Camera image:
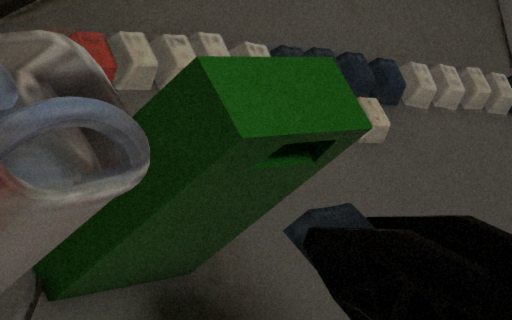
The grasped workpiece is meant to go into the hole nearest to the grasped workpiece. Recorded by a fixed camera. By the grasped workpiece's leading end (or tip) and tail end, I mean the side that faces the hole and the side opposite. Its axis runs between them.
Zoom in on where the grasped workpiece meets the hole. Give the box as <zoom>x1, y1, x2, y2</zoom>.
<zoom>170, 60, 370, 260</zoom>
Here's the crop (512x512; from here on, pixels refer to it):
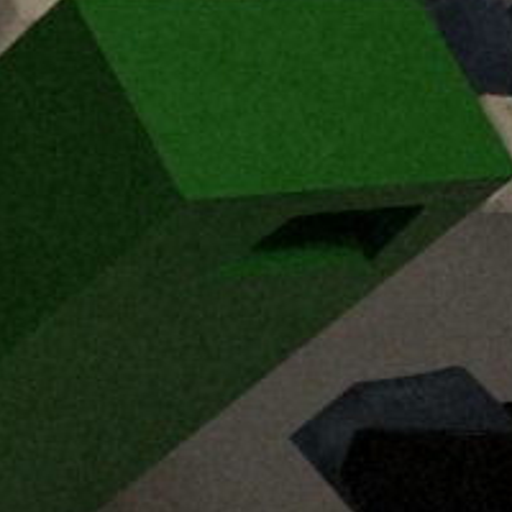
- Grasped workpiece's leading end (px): [382, 395]
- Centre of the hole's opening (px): [326, 240]
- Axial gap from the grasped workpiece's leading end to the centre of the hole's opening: 1.50 cm
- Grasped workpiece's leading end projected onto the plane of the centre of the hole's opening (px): [317, 280]
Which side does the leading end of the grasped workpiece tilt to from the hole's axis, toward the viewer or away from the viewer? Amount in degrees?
Away, 6°
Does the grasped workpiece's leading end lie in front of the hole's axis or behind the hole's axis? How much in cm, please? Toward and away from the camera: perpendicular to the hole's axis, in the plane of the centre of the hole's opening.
Behind, 1.24 cm
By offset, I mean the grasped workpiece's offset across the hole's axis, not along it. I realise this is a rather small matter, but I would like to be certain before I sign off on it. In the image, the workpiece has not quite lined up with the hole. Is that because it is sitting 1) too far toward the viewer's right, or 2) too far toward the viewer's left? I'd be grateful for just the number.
2
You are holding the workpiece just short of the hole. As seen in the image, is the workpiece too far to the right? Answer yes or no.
No
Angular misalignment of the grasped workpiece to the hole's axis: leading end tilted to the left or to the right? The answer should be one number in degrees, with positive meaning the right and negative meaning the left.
-10
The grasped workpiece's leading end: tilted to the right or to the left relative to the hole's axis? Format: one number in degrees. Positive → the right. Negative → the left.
-10
